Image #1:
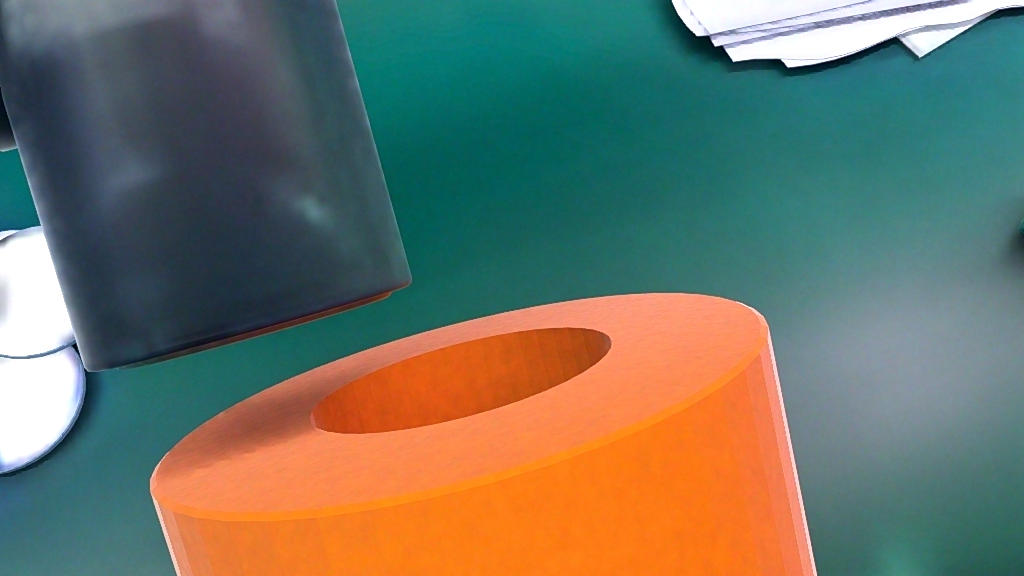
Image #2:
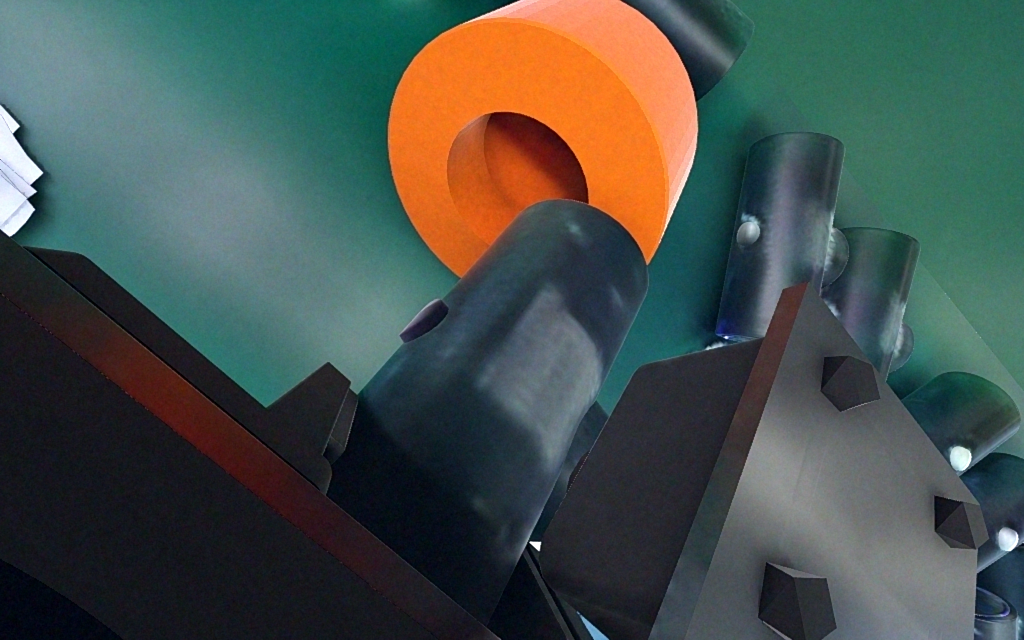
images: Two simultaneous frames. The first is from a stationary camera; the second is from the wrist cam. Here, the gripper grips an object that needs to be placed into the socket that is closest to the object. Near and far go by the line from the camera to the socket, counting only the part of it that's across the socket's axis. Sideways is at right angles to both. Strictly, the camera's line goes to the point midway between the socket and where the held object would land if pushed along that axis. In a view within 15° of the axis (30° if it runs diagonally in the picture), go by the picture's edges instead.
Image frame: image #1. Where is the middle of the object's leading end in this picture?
[261, 330]
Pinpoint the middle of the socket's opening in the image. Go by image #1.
[461, 373]
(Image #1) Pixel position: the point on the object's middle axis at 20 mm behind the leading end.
[224, 200]
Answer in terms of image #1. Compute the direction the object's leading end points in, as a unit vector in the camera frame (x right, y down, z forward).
[0.26, 0.96, 0.06]
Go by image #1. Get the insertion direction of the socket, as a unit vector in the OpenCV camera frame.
[0.23, 0.96, 0.14]
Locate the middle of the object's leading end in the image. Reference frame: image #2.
[575, 264]
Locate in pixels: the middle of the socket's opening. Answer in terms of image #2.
[514, 191]
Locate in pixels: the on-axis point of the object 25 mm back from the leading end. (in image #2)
[541, 315]
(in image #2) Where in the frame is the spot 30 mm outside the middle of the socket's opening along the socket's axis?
[472, 234]
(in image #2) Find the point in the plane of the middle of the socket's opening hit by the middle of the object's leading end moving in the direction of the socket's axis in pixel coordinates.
[592, 237]
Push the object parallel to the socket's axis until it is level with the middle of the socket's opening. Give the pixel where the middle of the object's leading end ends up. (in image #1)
[293, 439]
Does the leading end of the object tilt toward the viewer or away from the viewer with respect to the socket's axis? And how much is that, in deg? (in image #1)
Toward, 5°
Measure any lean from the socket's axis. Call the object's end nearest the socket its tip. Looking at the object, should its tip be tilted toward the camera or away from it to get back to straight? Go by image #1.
away
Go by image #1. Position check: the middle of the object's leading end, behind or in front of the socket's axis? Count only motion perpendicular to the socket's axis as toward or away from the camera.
In front
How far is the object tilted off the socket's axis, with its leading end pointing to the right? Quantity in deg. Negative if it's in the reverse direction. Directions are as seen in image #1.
0
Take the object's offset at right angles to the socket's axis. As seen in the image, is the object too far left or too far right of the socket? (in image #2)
Too far right
